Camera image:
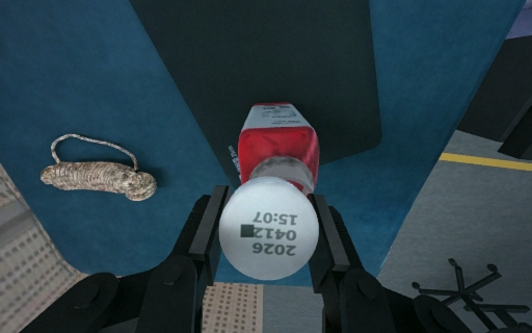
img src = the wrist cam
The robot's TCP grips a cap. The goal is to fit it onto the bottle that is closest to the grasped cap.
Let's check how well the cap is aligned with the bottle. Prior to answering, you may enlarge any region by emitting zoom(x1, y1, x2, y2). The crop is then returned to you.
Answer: zoom(180, 130, 350, 300)
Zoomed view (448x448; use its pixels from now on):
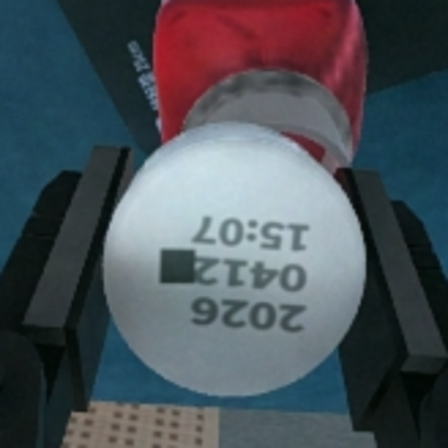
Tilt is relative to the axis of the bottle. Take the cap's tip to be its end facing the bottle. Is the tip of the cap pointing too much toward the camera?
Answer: No
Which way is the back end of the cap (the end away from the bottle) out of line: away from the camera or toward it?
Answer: Toward it
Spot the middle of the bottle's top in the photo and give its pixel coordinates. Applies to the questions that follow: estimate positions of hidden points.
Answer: [272, 195]
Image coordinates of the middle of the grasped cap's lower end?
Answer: [230, 232]
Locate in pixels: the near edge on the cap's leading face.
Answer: [219, 122]
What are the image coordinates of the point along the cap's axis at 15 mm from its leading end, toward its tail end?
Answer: [235, 265]
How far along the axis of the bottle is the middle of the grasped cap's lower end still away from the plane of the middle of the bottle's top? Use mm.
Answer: 10.9 mm
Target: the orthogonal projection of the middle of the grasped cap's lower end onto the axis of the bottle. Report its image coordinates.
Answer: [276, 234]
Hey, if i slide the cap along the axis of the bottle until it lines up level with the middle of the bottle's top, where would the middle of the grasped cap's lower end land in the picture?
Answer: [230, 194]
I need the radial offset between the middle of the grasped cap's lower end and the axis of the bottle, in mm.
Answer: 8.4 mm
